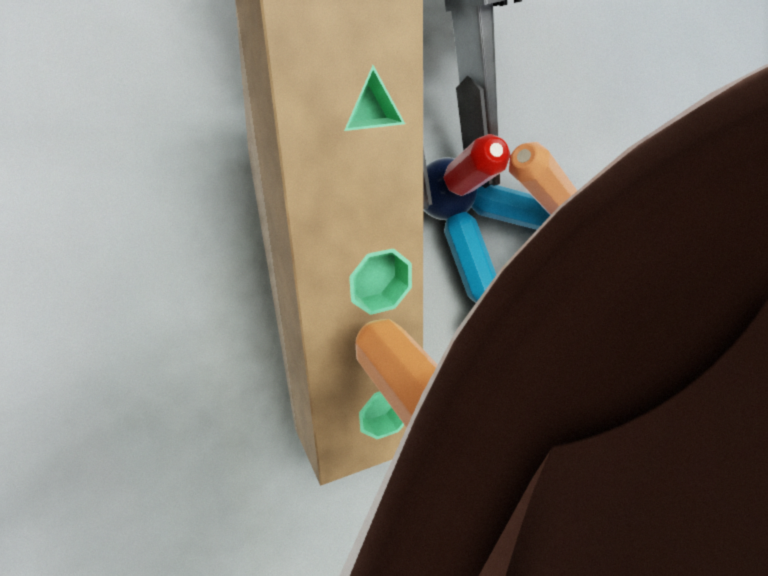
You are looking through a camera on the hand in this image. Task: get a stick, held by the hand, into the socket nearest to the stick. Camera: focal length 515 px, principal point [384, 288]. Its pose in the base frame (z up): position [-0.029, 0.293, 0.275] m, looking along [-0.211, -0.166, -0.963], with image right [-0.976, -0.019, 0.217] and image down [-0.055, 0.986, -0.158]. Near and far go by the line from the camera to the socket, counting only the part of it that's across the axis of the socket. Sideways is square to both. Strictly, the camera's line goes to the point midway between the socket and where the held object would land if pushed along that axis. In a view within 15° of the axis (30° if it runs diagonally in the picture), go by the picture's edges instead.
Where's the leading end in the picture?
[372, 334]

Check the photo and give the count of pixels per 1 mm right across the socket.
2.8

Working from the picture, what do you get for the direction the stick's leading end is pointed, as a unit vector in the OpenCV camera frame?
[-0.42, -0.40, 0.82]

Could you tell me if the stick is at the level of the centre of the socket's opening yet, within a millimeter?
No

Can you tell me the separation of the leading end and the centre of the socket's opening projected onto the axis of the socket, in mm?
15

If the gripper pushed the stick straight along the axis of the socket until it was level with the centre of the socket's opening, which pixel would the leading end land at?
[356, 315]

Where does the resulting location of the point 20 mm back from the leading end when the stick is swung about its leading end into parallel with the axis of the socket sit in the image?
[398, 365]

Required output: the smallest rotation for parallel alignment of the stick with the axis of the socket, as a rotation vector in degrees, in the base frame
[0, 0, 0]

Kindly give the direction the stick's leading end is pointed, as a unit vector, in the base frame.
[0.26, -0.52, -0.81]

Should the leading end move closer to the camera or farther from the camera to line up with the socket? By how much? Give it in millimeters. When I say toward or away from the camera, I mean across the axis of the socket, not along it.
3 mm closer

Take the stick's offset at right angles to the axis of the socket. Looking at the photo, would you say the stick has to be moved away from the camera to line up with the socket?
No
